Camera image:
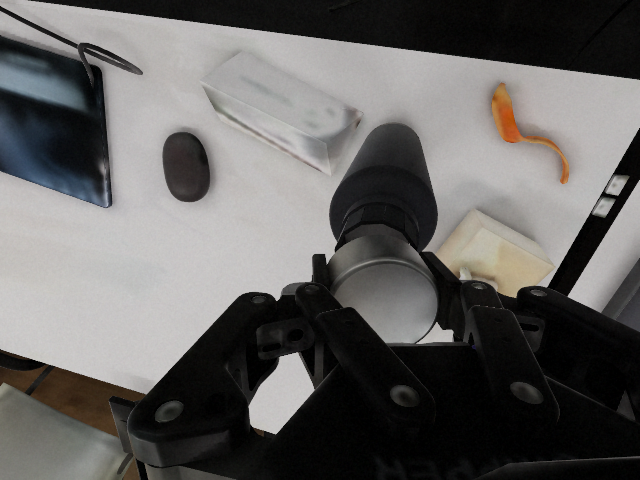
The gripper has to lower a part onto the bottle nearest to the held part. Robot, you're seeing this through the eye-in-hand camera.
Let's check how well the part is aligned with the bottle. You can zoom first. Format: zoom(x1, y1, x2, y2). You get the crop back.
zoom(320, 170, 500, 350)
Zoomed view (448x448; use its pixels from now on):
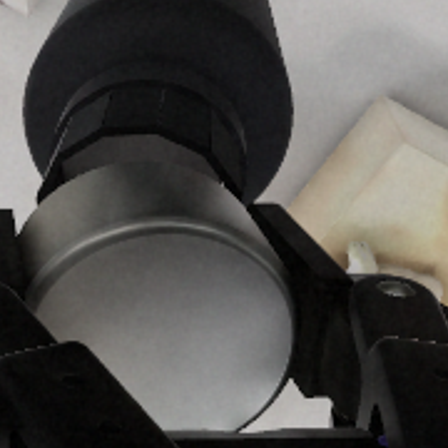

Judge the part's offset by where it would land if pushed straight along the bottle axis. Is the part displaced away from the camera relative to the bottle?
Yes

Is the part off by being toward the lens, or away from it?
Away from the lens, 3.7 mm.

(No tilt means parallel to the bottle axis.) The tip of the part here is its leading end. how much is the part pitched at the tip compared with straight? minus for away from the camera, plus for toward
-5°

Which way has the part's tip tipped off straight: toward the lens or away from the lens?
Away from the lens, by 5°.

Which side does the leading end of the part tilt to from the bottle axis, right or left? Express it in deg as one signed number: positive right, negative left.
-13

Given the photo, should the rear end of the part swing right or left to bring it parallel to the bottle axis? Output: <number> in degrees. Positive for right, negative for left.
-13
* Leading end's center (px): (134, 278)
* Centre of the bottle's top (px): (137, 219)
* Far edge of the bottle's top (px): (125, 303)
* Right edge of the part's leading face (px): (260, 284)
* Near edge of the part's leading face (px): (148, 159)
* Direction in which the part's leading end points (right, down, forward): [-0.01, -0.39, 0.92]
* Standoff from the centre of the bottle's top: 16.8 mm
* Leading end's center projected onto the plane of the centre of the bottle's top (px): (140, 234)
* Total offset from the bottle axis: 3.8 mm
